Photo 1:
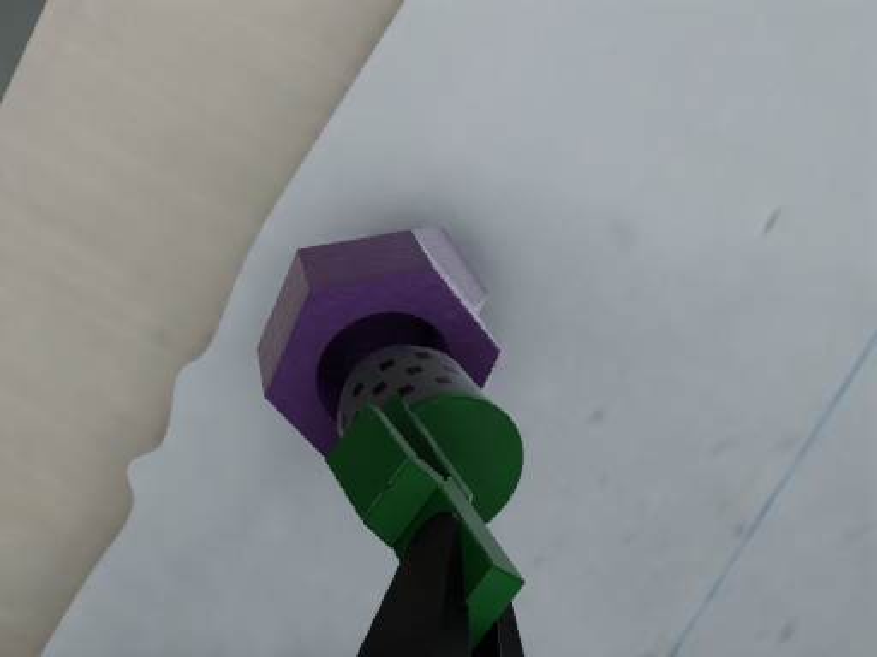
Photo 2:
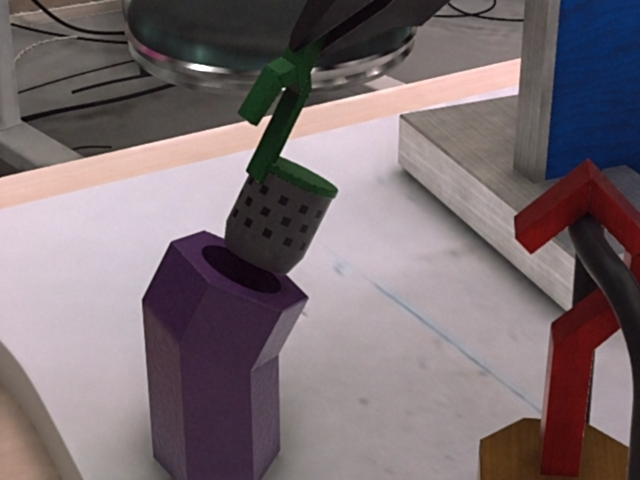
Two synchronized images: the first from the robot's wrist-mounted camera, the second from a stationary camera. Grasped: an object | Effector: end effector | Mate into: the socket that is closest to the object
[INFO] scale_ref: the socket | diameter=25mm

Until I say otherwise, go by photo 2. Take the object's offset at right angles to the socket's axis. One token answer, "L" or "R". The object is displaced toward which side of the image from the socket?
R
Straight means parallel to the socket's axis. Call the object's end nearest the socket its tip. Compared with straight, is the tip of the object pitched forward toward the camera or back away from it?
The tip is pitched forward toward the camera.
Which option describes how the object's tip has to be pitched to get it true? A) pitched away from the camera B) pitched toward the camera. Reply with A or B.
A
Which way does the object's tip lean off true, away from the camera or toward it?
Toward
